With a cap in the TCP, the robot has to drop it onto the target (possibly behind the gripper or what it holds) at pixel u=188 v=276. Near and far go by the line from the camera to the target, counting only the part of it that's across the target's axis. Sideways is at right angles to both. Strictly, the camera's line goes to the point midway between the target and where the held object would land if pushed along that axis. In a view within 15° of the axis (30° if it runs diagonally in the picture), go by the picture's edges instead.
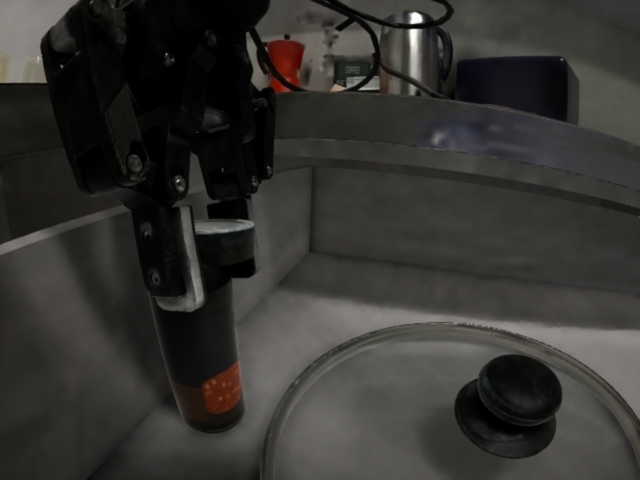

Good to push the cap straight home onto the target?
Not yet. Tilt the cap's tail end 8 deg nearer to the camera, pivoting on its lower end. Shift the cap 9.6 mm to the left and 8.9 mm further from the camera. Then guide it straight on.
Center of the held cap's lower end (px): [208, 255]
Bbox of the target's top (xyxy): [146, 260, 231, 297]
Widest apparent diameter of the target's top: 85 px
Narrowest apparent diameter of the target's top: 36 px
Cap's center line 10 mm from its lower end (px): [206, 231]
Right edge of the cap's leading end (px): [254, 251]
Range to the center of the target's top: 14.6 cm
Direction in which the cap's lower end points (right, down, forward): [-0.01, 0.98, 0.18]
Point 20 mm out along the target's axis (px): [184, 234]
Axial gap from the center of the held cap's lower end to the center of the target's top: 12.7 mm
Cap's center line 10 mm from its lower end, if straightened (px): [206, 232]
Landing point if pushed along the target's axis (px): [210, 282]
